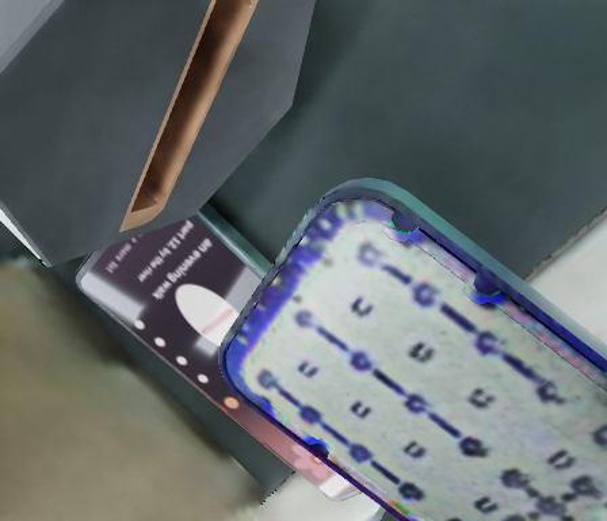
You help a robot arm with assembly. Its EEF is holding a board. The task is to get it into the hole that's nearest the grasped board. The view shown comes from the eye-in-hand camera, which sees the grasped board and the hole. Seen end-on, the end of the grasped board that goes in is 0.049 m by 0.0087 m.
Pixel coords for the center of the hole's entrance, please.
[187, 114]
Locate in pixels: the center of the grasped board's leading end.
[269, 273]
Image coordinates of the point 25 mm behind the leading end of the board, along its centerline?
[390, 364]
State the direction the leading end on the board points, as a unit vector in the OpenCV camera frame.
[-0.80, -0.60, -0.02]
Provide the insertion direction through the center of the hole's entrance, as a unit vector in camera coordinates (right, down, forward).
[-0.74, -0.67, 0.09]
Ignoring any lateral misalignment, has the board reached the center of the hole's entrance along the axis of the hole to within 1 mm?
No
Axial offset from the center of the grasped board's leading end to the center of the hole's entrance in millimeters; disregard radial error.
34.5 mm
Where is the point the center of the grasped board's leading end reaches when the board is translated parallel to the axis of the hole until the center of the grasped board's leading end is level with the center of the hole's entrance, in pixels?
[123, 137]
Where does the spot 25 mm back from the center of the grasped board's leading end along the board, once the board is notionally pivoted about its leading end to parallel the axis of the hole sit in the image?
[382, 378]
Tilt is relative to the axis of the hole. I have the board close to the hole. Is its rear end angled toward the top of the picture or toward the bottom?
Top
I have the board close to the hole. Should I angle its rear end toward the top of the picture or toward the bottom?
Bottom
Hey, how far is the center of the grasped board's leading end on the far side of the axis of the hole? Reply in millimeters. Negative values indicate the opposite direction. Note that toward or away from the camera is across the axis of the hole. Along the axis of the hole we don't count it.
-8.9
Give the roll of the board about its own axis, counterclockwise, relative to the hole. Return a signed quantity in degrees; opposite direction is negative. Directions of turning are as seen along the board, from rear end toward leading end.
-2
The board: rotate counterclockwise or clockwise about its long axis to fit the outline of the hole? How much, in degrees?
2° counterclockwise
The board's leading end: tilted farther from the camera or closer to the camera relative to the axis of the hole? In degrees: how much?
6° closer
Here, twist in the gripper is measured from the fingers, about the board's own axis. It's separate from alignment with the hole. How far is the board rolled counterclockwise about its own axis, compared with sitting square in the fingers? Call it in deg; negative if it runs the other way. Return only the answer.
-8
